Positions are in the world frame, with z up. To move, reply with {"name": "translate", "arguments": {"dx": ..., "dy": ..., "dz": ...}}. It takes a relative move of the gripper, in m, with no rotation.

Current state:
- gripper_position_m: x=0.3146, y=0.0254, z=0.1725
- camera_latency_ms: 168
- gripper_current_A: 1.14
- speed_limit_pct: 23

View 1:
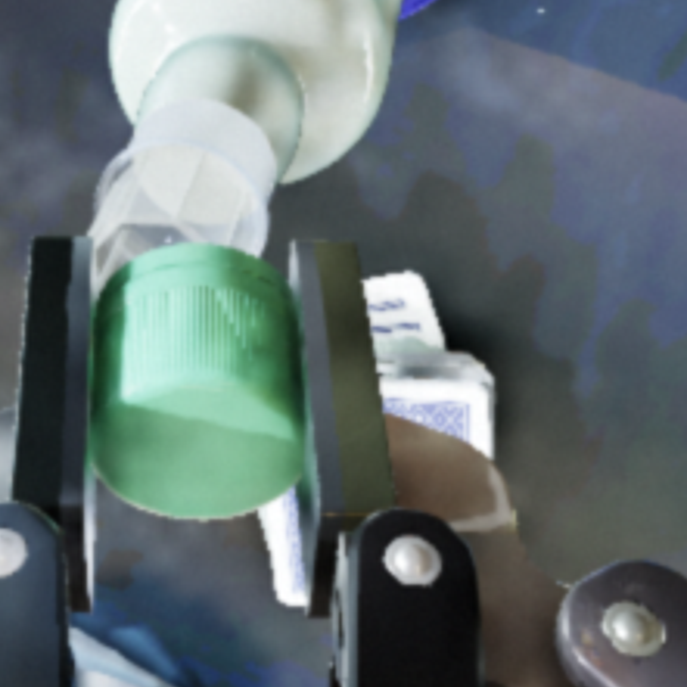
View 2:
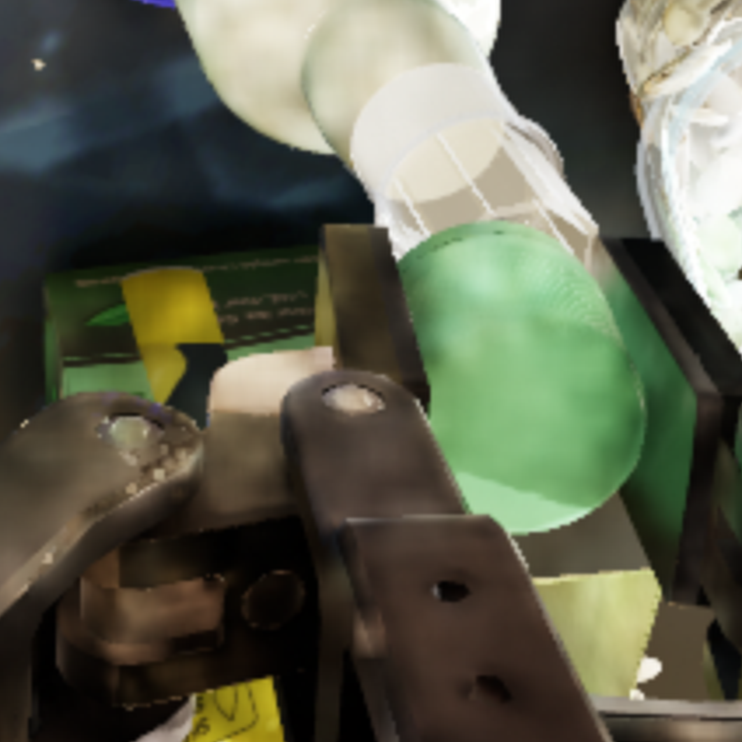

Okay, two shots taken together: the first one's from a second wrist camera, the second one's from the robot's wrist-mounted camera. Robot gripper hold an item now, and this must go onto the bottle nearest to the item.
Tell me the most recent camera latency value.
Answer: 168 ms
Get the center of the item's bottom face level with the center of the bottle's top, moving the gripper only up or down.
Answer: {"name": "translate", "arguments": {"dx": 0.0000, "dy": 0.0000, "dz": -0.0072}}
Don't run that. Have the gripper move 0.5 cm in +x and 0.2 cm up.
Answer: {"name": "translate", "arguments": {"dx": 0.0050, "dy": 0.0000, "dz": 0.0020}}
